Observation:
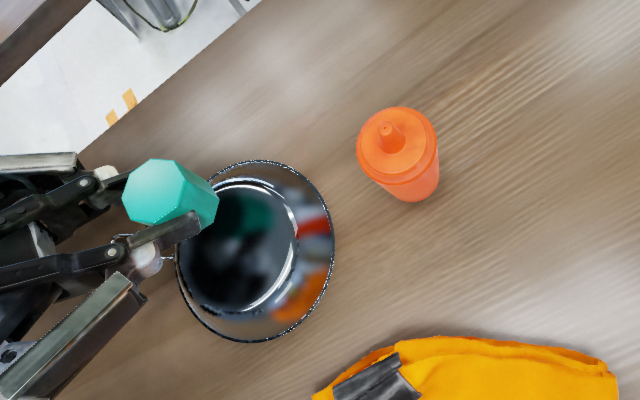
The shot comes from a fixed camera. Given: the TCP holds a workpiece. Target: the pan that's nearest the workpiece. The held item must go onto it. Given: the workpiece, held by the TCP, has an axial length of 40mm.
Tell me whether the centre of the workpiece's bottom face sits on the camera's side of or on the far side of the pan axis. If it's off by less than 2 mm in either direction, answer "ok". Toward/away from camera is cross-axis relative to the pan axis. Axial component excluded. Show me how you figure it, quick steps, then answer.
Leading end at [191, 207], pan at [230, 246]
Gap along the axis ≈ 18.7 mm
Pushed straight on, it lands at [209, 211]
Its miss has a component of 27.6 px away from the camera
Scale that way ≈ 1.2 px/mm
Offset = 27.6 / 1.2 = 23.0 mm
Answer: Far side
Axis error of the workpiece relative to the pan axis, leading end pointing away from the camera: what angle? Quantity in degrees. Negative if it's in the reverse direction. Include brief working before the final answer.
Leading end at [191, 207]
30 mm back along its center line: [163, 194]
If it were straight, that would be at [157, 200]
The difference has a component of 4.2 px towards the camera
At about 1.34 px/mm, that's 4.2 / 1.34 = 3.1 mm
Its back end leans asin(3.1 / 30) = 6° that way, so its leading end points away from the camera
Answer: 6
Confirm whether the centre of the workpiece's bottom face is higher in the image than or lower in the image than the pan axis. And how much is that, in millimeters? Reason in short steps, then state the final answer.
Leading end at [191, 207], pan at [230, 246]
Gap along the axis ≈ 18.7 mm
Pushed straight on, it lands at [209, 211]
Its miss has a component of 30.7 px up in the image
Scale that way ≈ 1.43 px/mm
Offset = 30.7 / 1.43 = 21.5 mm
Answer: Higher, 21.5 mm
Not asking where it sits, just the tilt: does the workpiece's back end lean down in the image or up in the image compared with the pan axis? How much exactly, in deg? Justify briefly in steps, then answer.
Leading end at [191, 207]
30 mm back along its center line: [163, 194]
If it were straight, that would be at [157, 200]
The difference has a component of 6.1 px up in the image
At about 1.71 px/mm, that's 6.1 / 1.71 = 3.6 mm
Its back end leans asin(3.6 / 30) = 7° that way, so its leading end points down in the image
Answer: Up, 7°
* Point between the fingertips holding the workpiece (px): [184, 194]
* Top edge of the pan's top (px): [242, 182]
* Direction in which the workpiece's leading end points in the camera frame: [0.20, 0.27, 0.94]
